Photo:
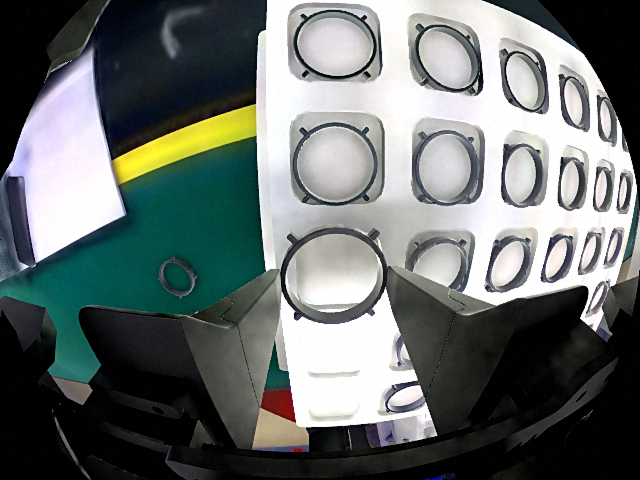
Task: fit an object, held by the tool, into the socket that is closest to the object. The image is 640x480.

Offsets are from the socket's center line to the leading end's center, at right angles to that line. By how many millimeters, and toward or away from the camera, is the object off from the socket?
20.0 mm toward the camera.
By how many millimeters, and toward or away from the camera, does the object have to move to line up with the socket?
20.0 mm away from the camera.
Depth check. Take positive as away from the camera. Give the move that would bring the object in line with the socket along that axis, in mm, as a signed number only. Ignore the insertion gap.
+20.0
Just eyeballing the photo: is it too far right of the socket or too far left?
It's too far left.
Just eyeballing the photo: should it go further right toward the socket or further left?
It should go further right.
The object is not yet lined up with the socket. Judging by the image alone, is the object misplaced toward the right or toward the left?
Toward the left
